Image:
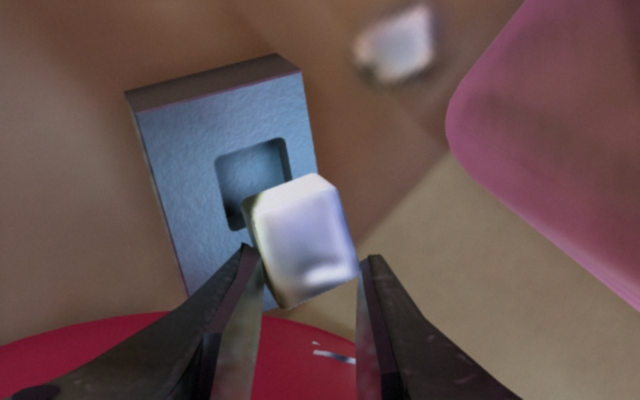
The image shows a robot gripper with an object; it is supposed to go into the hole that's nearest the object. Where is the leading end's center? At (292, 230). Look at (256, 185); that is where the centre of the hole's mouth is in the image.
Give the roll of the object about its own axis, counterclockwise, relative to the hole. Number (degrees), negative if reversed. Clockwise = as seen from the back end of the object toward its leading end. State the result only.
3

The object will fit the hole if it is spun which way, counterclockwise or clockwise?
clockwise

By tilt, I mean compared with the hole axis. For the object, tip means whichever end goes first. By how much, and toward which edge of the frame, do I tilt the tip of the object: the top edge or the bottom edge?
12° toward the top edge

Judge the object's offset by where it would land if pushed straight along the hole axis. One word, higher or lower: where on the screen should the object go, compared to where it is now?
lower
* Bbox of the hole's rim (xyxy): [211, 135, 298, 232]
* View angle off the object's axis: 19°
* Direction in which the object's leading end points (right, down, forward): [-0.26, -0.20, 0.94]
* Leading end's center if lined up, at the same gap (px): (298, 239)
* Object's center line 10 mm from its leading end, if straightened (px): (308, 250)
